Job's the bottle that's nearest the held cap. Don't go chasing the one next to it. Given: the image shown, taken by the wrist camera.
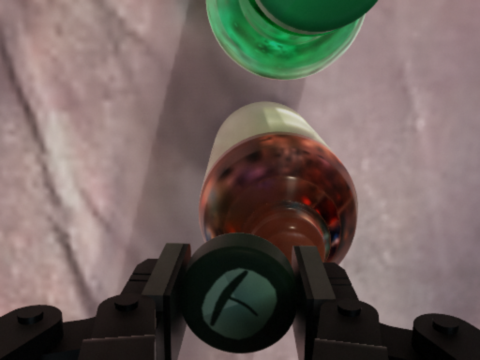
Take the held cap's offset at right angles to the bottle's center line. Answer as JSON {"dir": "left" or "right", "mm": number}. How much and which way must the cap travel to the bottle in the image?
{"dir": "right", "mm": 15}
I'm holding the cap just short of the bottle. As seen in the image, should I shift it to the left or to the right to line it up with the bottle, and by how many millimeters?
To the right, 15 mm
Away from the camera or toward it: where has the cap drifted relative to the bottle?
Toward it
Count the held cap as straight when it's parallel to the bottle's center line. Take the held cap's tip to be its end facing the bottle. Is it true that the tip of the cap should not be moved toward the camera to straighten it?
No
